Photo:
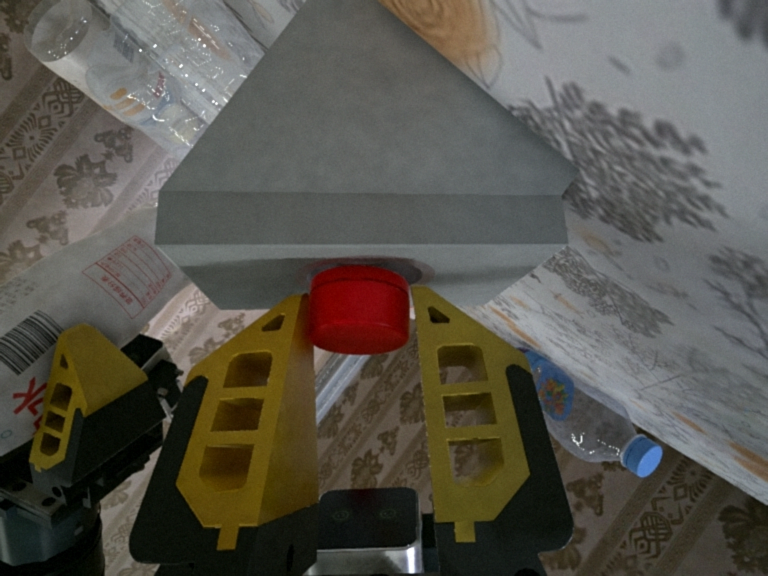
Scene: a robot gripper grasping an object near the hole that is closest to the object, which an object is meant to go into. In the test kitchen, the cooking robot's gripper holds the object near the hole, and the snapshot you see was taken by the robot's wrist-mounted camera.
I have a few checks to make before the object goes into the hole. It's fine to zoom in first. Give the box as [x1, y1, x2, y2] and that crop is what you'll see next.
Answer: [220, 170, 440, 390]
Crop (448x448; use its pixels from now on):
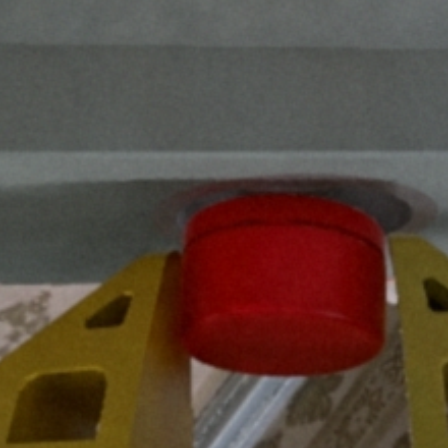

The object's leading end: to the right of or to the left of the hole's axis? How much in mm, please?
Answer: 1.5 mm left

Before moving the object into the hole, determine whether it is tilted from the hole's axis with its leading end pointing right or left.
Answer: right

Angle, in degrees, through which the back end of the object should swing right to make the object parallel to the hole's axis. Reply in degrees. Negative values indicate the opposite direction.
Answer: 3

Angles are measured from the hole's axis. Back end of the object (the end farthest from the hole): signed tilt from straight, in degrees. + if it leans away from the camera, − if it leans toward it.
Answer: -10°

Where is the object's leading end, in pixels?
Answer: [283, 239]

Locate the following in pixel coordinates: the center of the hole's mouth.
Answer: [293, 220]

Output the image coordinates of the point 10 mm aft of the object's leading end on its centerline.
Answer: [282, 303]

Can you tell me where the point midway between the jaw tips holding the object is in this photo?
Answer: [282, 250]

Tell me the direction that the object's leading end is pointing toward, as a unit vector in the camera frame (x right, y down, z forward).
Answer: [0.00, -0.91, 0.42]

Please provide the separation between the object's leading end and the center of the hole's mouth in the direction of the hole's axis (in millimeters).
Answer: 2.8

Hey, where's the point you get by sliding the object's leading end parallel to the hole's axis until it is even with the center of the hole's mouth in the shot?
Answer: [283, 221]

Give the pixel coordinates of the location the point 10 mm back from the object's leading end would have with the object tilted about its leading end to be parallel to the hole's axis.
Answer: [285, 306]
